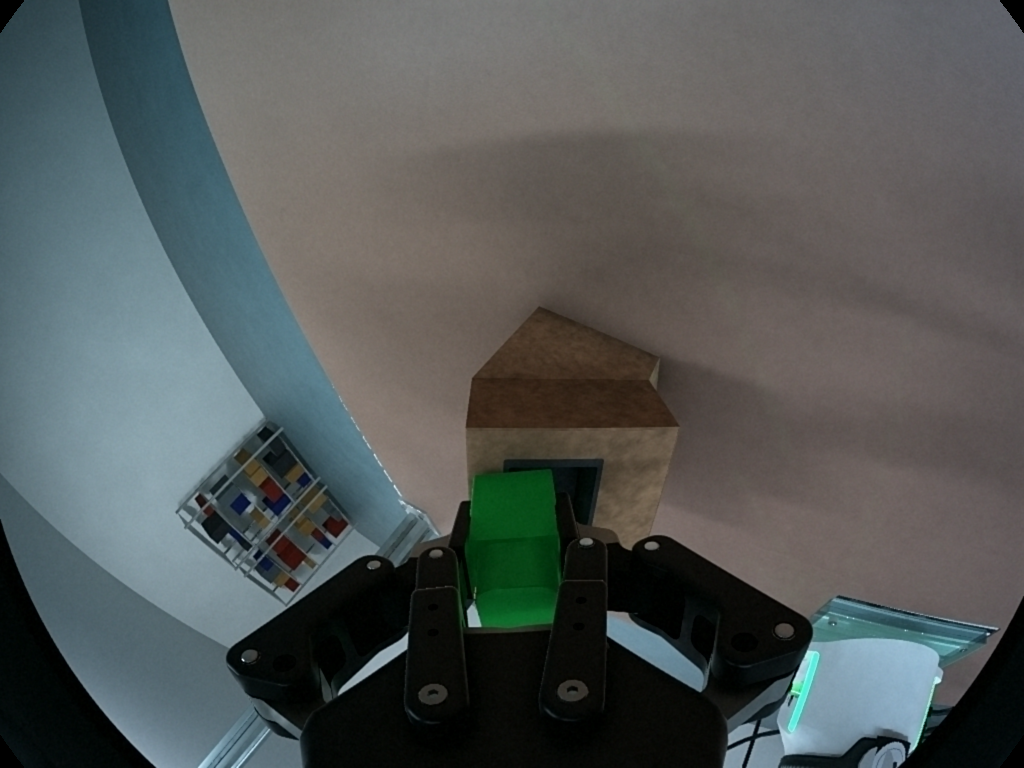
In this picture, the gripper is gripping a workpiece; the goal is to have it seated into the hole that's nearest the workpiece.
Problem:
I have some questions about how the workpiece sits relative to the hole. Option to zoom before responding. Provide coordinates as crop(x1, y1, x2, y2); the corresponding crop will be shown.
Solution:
crop(350, 410, 630, 690)
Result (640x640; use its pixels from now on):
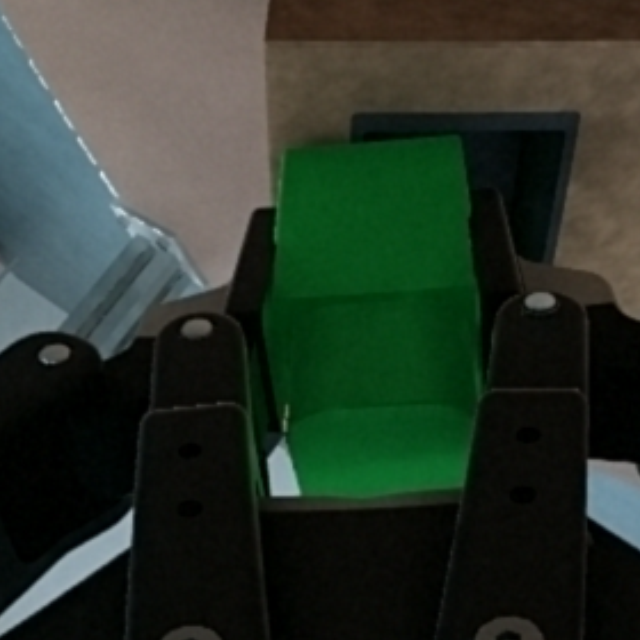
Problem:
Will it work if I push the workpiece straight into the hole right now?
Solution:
No. Turn the workpiece 6.4 degrees clockwise, as seen from its rear end. Shift the workpiece 13.1 mm right and 3.2 mm farther from the camera. Then slide it straight in.
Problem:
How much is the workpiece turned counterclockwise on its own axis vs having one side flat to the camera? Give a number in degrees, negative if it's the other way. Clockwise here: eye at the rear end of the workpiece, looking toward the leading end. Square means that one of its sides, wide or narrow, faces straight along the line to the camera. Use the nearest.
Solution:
3.2
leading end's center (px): (385, 267)
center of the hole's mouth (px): (452, 265)
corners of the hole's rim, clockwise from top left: (363, 131), (566, 129), (521, 368), (357, 372)
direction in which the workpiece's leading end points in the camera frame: [-0.01, -0.43, 0.90]
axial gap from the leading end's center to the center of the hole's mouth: 1.7 mm
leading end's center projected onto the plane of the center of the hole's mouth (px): (385, 260)
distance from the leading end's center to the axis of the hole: 13.4 mm
